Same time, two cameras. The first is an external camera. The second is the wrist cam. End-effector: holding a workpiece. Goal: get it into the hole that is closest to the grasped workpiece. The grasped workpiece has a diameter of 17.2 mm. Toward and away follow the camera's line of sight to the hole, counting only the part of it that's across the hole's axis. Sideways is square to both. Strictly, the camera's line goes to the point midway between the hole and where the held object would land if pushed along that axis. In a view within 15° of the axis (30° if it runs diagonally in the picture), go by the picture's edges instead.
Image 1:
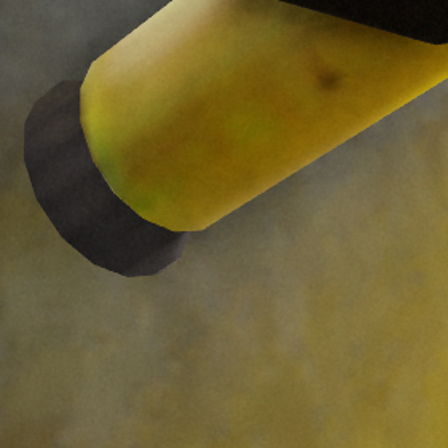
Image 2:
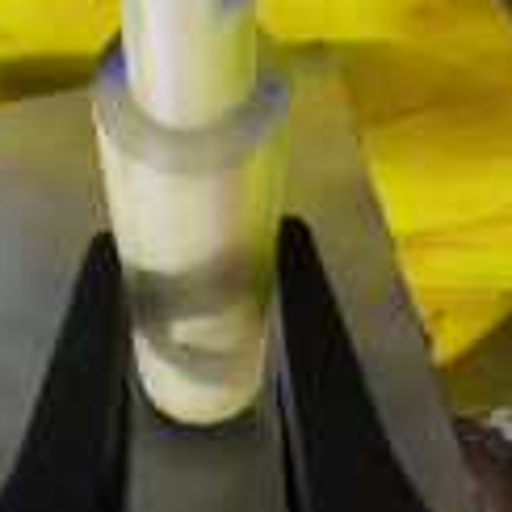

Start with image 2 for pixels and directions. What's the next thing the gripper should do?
It's lined up and straight, so slide it straight in.
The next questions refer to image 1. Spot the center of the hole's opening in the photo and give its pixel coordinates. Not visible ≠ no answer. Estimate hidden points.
(110,177)
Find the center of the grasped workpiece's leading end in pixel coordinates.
(153,143)
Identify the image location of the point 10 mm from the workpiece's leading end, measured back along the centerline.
(231,89)
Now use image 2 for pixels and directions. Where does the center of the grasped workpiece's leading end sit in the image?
(202,365)
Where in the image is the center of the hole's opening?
(203,376)
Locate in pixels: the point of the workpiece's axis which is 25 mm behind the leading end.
(199,301)
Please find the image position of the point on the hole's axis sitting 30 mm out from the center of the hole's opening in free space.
(204,305)
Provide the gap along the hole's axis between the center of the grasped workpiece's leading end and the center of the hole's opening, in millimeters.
6
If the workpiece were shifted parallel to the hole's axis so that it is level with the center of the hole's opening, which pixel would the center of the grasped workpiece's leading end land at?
(202,378)
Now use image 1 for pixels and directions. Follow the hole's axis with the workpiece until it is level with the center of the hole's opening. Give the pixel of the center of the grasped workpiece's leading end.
(108,174)
